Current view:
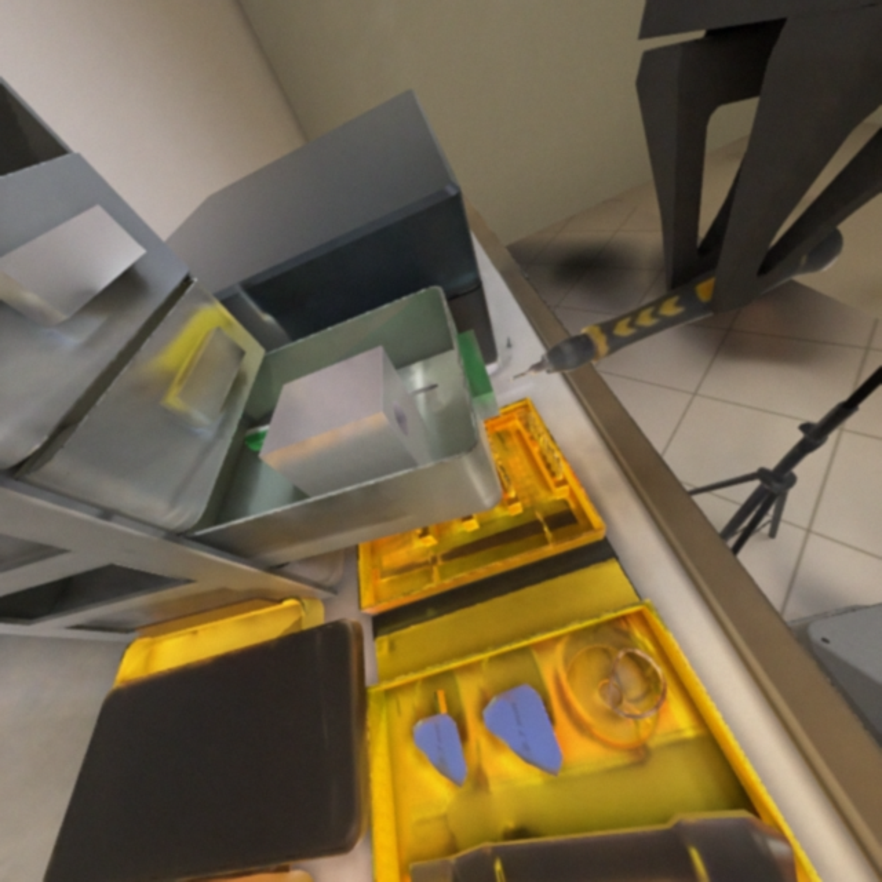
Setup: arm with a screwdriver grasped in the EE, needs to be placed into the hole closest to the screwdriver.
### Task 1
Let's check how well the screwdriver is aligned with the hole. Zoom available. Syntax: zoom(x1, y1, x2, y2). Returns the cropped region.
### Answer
zoom(340, 160, 730, 550)
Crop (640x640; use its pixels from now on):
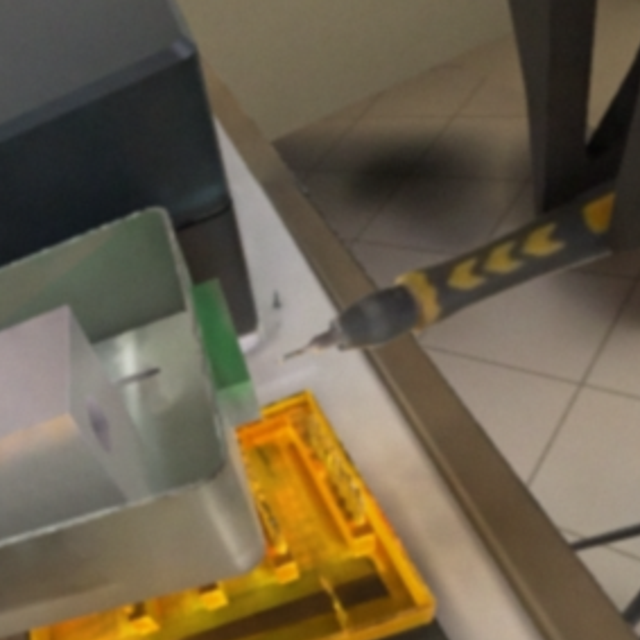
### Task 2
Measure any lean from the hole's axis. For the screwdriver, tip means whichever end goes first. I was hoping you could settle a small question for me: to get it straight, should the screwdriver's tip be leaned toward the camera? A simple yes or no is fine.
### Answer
No
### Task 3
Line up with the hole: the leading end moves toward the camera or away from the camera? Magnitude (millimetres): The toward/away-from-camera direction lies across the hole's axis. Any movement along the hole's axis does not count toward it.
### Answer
Hard to tell from this view: somewhere between 6.0 mm toward and 5.0 mm away. A closer look or another angle would help.
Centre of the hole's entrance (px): [100, 424]
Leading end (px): [276, 361]
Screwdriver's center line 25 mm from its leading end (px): [366, 323]
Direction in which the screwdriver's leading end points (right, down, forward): [-0.92, 0.39, 0.05]
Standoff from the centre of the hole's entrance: 50.2 mm
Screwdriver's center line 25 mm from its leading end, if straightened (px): [372, 327]
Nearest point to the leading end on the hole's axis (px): [276, 361]
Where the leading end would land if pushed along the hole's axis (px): [100, 424]
